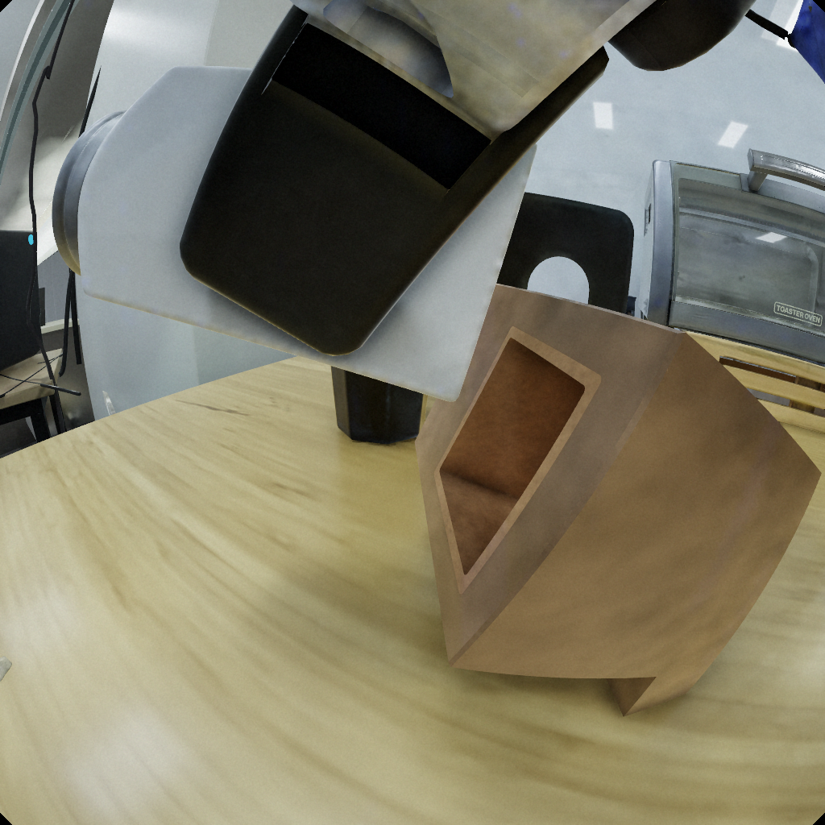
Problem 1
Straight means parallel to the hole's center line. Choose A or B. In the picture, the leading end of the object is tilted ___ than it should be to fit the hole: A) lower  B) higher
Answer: B
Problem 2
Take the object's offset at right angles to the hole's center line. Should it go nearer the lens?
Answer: No
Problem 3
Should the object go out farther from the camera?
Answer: Yes
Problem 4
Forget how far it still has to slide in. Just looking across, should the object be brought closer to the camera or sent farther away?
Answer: farther away
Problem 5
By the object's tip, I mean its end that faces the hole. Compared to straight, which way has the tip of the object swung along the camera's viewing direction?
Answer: Toward the camera
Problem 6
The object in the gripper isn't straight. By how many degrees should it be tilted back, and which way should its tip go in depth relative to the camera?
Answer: 2.9°, tip away from the camera
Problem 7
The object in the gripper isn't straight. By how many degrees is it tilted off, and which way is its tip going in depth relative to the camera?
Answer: 2.9°, tip toward the camera
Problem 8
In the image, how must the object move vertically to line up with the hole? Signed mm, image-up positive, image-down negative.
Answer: -22.7 mm
